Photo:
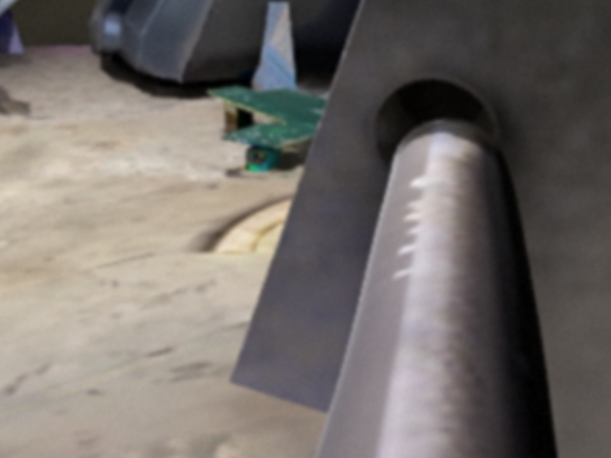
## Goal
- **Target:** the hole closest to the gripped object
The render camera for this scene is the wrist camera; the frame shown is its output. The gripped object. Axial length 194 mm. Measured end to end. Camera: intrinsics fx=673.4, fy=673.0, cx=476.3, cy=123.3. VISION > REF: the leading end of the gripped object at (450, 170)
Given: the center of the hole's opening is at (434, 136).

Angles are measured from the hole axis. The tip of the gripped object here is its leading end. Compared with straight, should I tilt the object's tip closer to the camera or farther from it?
Farther from the camera.
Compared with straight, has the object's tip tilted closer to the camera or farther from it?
Closer to the camera.
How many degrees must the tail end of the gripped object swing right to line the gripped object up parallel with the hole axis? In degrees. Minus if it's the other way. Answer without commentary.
-0.9
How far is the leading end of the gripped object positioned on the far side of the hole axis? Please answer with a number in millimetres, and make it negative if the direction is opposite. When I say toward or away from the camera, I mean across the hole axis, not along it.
5
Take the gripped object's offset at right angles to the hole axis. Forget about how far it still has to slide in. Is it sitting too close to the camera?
No
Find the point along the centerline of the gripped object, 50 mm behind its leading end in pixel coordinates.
(448, 372)
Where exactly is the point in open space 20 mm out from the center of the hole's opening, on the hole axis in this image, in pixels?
(428, 175)
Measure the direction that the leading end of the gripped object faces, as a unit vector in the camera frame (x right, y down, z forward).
[-0.03, -0.29, 0.96]
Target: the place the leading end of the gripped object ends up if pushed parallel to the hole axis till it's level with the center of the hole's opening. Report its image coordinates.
(450, 168)
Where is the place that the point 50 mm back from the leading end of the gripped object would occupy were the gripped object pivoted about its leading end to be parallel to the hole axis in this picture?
(443, 341)
